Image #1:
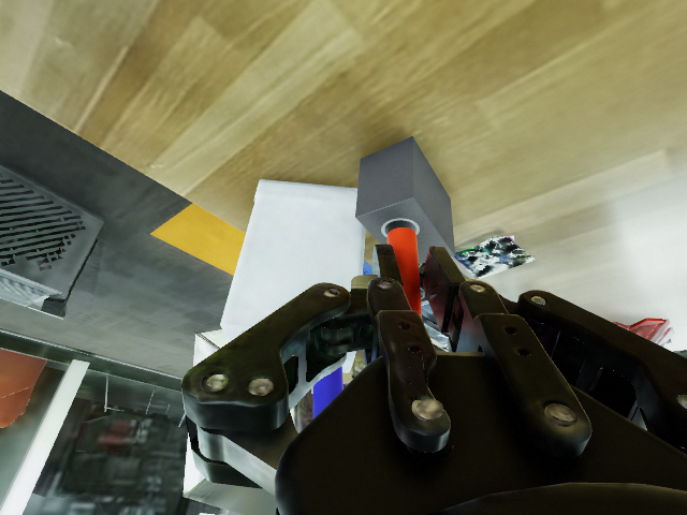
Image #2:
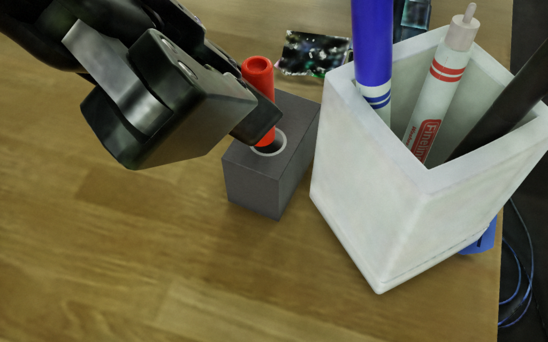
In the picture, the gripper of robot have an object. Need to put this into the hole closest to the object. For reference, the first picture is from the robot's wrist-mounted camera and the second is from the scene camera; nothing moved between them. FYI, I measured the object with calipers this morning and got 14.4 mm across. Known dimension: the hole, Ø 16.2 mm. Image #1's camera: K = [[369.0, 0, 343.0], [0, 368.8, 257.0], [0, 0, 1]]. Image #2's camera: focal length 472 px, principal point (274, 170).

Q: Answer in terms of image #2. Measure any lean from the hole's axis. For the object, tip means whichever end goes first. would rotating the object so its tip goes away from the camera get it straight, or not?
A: yes

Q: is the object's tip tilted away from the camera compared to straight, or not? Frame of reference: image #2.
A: no

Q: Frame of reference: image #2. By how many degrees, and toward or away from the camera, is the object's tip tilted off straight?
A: 3 degrees, toward the camera.

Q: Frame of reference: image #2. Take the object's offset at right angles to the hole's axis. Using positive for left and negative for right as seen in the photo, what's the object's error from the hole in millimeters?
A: +3.4 mm

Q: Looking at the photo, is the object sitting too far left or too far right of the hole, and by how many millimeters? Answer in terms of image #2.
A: Too far left, 3.4 mm

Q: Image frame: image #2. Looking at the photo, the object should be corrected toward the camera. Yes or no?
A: No
